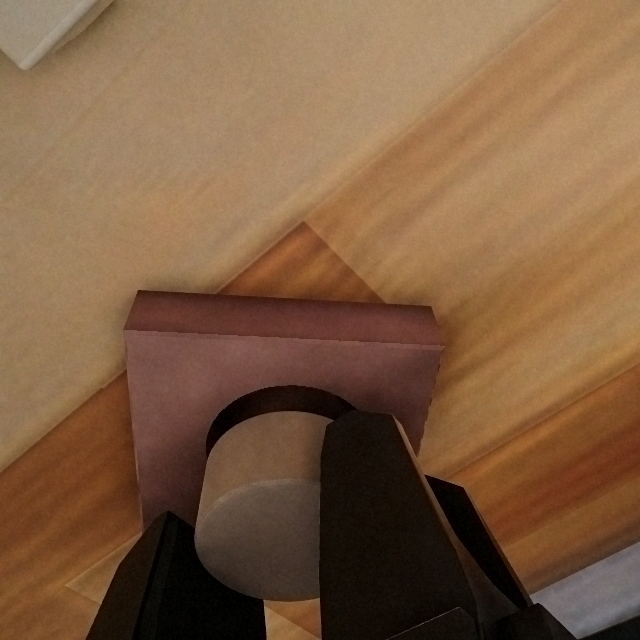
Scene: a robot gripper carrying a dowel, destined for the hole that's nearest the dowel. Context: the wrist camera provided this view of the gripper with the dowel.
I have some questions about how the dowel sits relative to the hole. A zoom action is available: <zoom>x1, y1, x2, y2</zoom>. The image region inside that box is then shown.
<zoom>70, 300, 410, 640</zoom>
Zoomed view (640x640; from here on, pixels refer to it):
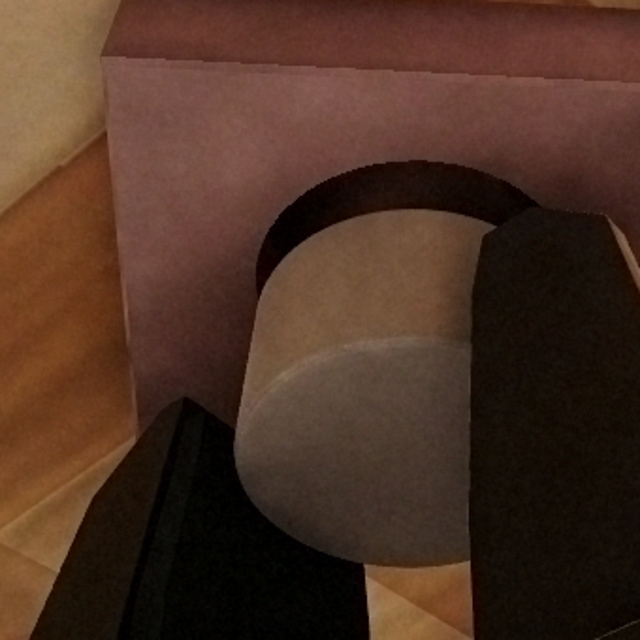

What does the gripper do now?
Shift the dowel 2 mm nearer to the camera. Then push it straight in.

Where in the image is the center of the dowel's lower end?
[414, 324]

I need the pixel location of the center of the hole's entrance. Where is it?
[413, 282]

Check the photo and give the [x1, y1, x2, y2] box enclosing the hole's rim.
[255, 161, 569, 388]

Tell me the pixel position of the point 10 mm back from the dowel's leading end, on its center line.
[411, 417]

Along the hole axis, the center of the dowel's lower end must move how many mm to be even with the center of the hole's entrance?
3 mm

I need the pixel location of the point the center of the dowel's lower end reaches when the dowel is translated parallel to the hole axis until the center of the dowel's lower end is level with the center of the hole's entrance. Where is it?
[414, 295]
